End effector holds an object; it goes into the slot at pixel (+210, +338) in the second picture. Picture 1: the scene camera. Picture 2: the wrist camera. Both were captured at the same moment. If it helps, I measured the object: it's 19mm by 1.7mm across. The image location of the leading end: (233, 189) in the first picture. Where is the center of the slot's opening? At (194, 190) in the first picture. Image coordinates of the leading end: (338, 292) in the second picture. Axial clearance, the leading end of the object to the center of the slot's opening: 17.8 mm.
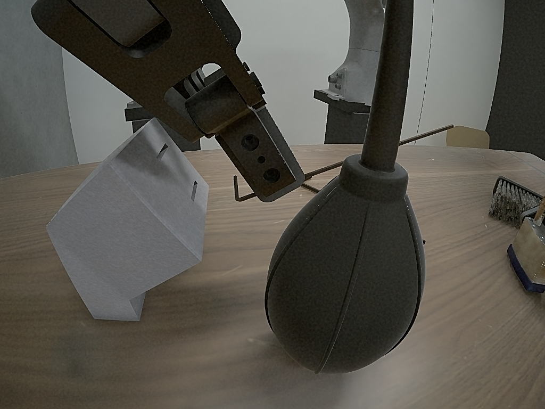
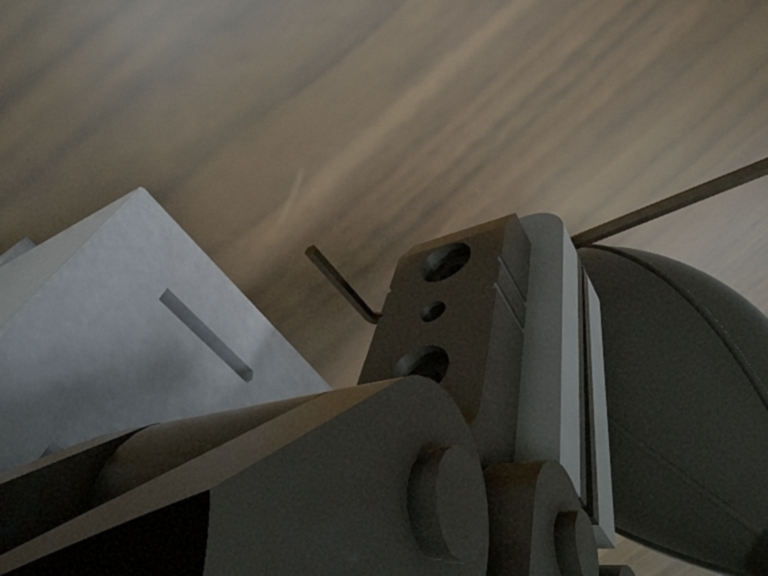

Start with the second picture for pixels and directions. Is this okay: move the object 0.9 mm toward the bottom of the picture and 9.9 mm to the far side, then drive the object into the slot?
No. That move goes the wrong way. Tilt the object's rear end 5° toward the bottom of the picture and 10° to the near side, pivoting on its leading end. Turn it 11° clockwise, as seen from its rear end. Move the object 0.9 mm toward the bottom of the picture and 9.9 mm to the near side. Then push it straight in.
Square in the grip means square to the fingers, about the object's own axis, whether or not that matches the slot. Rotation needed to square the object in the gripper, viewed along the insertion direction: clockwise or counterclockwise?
Clockwise
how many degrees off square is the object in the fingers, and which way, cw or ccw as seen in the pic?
10° ccw
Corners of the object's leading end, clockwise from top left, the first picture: (231, 176), (232, 179), (236, 203), (234, 201)
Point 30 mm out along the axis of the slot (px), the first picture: (244, 158)
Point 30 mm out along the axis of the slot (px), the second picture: (372, 289)
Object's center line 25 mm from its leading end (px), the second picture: (496, 224)
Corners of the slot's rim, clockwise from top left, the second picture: (167, 287), (255, 373), (249, 385), (158, 299)
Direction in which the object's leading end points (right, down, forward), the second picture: [-0.86, 0.36, 0.37]
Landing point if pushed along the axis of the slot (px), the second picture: (254, 319)
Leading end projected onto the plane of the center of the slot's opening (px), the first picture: (204, 207)
